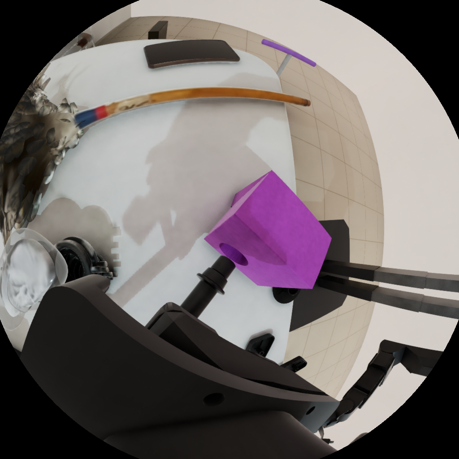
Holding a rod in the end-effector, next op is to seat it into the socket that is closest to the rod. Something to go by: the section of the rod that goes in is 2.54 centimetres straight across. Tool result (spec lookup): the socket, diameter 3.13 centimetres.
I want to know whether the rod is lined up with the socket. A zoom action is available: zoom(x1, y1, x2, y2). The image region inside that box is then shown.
zoom(170, 190, 320, 340)
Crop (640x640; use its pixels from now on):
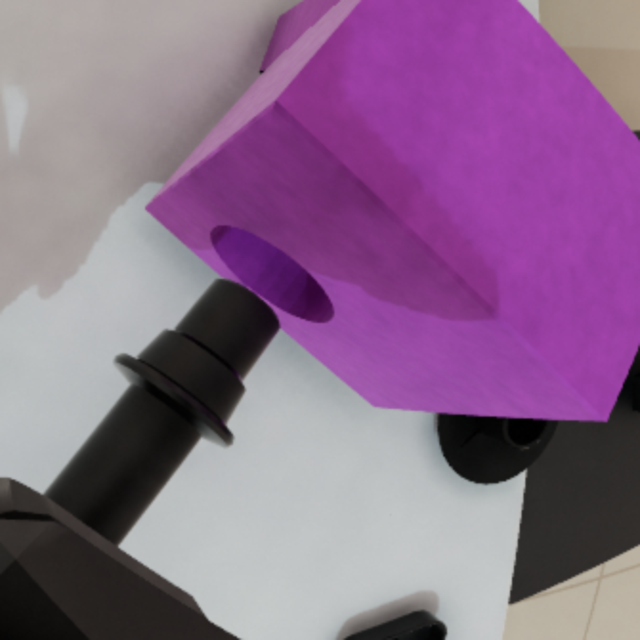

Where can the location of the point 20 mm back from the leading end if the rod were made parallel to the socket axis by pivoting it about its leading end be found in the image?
(181, 389)

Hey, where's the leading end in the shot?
(248, 302)

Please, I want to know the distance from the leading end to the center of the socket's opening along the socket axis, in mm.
12.5

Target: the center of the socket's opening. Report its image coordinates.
(270, 276)

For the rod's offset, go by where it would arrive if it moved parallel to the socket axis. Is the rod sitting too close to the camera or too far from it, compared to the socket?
Too close

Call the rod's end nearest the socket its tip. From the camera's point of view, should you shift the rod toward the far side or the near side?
The far side

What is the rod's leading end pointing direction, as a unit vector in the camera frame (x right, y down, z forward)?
[0.57, -0.70, 0.42]

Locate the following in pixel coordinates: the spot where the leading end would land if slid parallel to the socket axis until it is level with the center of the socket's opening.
(286, 251)

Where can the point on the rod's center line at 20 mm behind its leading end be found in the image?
(182, 389)

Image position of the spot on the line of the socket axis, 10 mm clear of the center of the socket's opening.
(243, 313)

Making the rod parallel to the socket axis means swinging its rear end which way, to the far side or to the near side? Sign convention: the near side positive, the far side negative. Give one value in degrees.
-0.1
